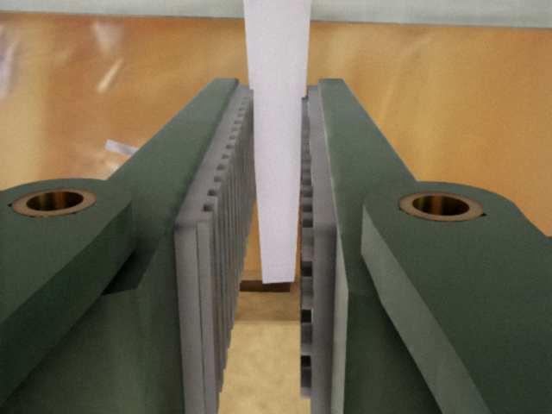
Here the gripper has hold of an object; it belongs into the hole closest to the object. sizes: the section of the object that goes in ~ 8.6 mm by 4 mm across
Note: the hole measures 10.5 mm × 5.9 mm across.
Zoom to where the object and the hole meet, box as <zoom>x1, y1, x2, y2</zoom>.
<zoom>190, 150, 360, 320</zoom>
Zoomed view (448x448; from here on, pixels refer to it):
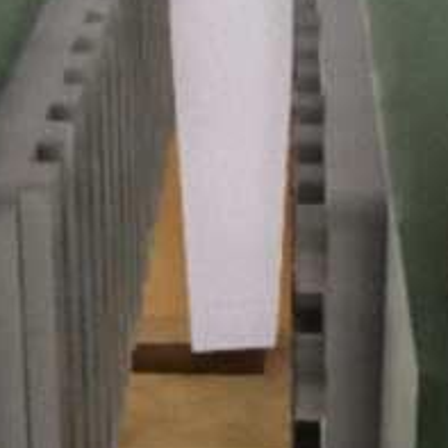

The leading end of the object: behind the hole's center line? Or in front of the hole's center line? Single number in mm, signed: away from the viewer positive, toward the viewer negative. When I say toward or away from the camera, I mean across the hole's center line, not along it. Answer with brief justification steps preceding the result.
Leading end at (234, 341), hole at (195, 358)
Gap along the axis ≈ 0.5 mm
Pushed straight in, it lands at (234, 346)
Its miss has a component of 11.2 px away from the viewer
Scale that way ≈ 5.24 px/mm
Offset = 11.2 / 5.24 = 2.1 mm
So: +2.1

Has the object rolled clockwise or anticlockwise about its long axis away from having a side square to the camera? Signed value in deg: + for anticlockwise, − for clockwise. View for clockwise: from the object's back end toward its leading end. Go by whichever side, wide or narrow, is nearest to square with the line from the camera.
-3

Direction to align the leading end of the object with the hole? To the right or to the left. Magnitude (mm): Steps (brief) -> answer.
Leading end at (234, 341), hole at (195, 358)
Gap along the axis ≈ 0.5 mm
Pushed straight in, it lands at (234, 346)
Its miss has a component of 39.7 px to the right
Scale that way ≈ 13.2 px/mm
Offset = 39.7 / 13.2 = 3.0 mm
So: Left, 3.0 mm

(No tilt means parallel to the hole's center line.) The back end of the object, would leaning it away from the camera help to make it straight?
Yes

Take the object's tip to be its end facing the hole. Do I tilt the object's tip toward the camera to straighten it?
Yes.
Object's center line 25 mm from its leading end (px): (231, 26)
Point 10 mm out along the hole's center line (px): (192, 233)
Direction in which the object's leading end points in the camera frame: [0.01, 0.94, 0.35]
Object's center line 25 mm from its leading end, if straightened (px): (230, 20)
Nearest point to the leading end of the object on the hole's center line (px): (195, 353)
